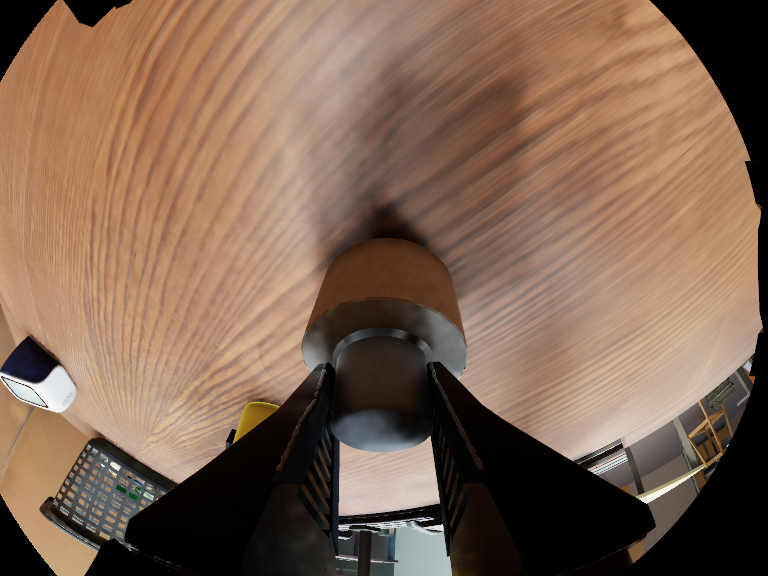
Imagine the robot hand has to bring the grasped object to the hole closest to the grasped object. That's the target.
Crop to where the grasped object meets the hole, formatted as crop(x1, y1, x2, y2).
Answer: crop(280, 290, 480, 490)
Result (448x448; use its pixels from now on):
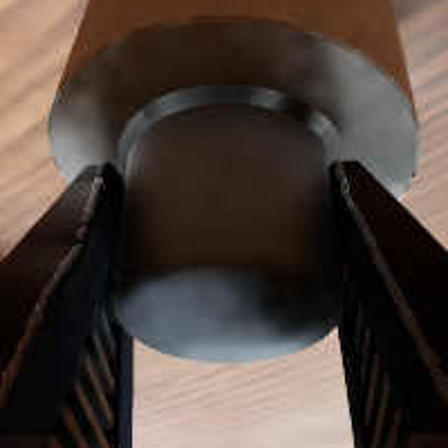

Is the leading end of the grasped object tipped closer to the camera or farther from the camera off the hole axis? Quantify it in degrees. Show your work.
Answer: If it were straight, the grasped object would be seen about 51° from end-on
It's seen about 51° from end-on
Its back end leans 51 - 51 = 0°
So: 0°

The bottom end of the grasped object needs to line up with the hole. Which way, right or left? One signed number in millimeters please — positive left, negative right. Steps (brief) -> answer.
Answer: Leading end at (229, 174), hole at (232, 166)
Gap along the axis ≈ 1.9 mm
Pushed straight in, it lands at (229, 165)
Its miss has a component of 2.6 px left
Scale that way ≈ 6.27 px/mm
Offset = 2.6 / 6.27 = 0.4 mm
So: -0.4

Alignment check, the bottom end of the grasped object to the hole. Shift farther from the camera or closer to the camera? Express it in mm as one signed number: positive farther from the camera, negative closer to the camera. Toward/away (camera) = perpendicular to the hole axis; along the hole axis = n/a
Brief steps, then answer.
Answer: Leading end at (229, 174), hole at (232, 166)
Gap along the axis ≈ 1.9 mm
Pushed straight in, it lands at (229, 165)
Its miss has a component of 1.0 px closer to the camera
Scale that way ≈ 3.94 px/mm
Offset = 1.0 / 3.94 = 0.3 mm
So: 0.3

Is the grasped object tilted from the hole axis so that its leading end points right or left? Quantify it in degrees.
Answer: Left, 3°

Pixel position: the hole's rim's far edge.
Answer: (227, 230)

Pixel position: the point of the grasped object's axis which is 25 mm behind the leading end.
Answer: (229, 315)

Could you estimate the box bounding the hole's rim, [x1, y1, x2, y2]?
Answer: [119, 83, 347, 230]

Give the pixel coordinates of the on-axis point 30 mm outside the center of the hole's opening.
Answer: (220, 336)

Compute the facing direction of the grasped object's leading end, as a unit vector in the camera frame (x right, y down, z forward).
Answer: [0.00, -0.58, 0.81]

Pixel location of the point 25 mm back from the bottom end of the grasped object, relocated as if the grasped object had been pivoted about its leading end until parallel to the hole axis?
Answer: (218, 315)

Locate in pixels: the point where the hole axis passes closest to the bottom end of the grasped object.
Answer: (231, 175)
